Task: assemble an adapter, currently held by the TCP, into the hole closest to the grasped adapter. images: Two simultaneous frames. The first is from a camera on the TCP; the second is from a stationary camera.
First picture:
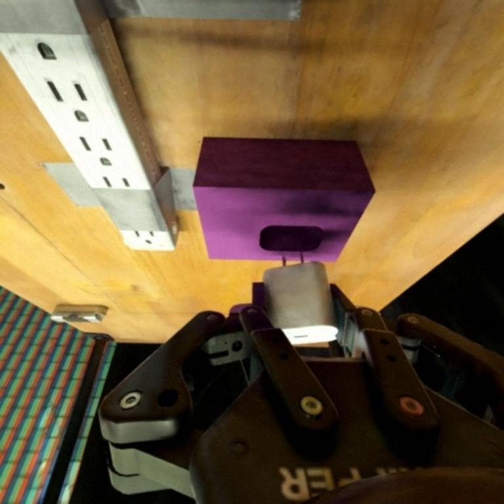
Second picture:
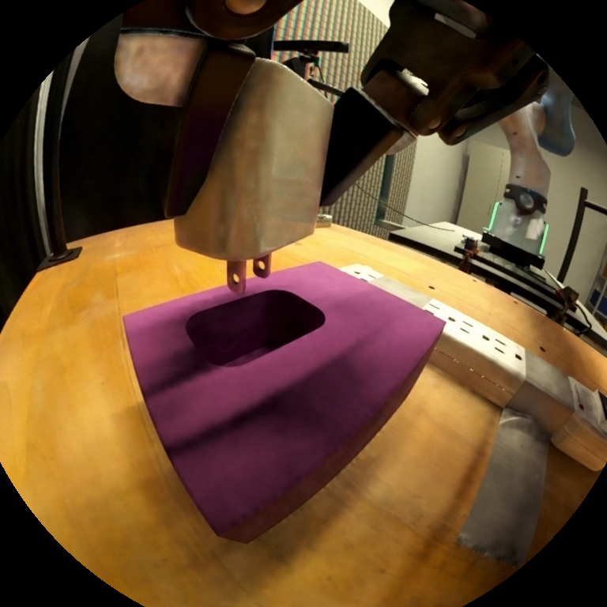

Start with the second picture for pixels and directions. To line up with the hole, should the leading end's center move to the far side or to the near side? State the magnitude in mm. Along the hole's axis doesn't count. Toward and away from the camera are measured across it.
near side, 2 mm

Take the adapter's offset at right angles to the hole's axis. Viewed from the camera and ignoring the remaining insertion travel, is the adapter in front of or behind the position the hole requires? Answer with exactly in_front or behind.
behind

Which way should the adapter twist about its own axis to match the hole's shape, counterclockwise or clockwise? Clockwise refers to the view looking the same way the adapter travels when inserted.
clockwise

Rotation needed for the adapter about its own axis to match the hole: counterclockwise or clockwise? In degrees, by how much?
clockwise, 20 degrees

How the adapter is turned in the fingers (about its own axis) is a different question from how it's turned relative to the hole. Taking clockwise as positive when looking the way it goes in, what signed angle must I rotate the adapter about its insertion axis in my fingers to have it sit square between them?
20°

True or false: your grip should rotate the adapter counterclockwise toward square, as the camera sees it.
False

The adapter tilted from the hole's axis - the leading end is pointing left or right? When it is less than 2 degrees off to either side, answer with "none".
none
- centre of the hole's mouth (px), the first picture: (290, 239)
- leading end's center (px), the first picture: (292, 255)
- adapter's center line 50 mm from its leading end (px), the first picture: (299, 323)
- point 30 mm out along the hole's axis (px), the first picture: (294, 275)
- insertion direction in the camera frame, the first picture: [0.01, -0.83, 0.56]
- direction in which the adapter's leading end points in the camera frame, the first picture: [0.02, -0.81, 0.59]
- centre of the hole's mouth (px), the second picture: (257, 319)
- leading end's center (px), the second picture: (249, 283)
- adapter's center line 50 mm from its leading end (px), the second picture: (262, 115)
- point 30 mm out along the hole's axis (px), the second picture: (258, 229)
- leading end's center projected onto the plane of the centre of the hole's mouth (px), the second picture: (249, 316)
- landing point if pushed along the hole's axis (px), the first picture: (291, 242)
